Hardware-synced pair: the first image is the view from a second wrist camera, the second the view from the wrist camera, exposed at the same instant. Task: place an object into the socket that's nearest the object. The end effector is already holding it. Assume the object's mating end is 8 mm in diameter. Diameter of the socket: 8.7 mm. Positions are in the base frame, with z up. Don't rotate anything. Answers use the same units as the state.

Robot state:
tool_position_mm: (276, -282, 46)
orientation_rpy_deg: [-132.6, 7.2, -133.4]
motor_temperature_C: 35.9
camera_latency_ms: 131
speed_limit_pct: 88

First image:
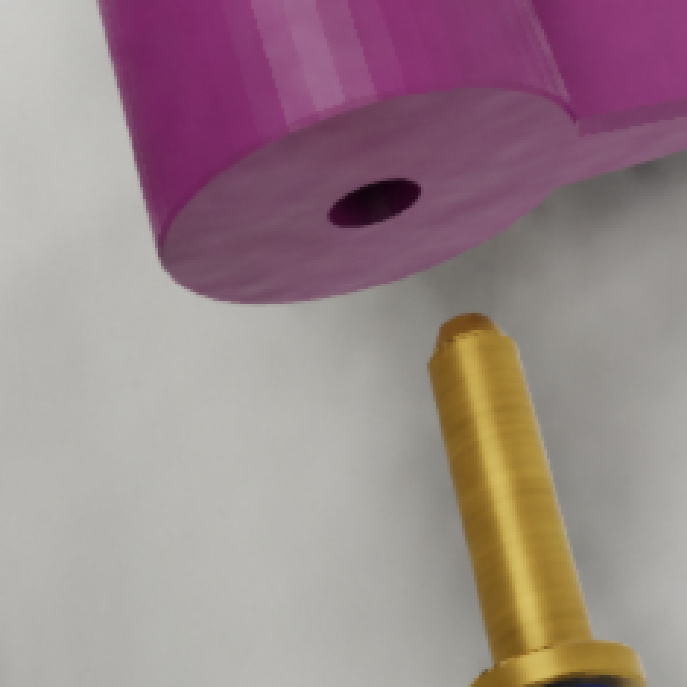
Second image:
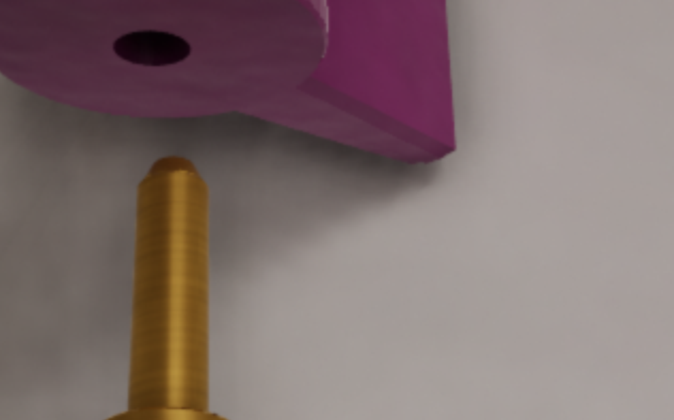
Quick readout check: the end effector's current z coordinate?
46
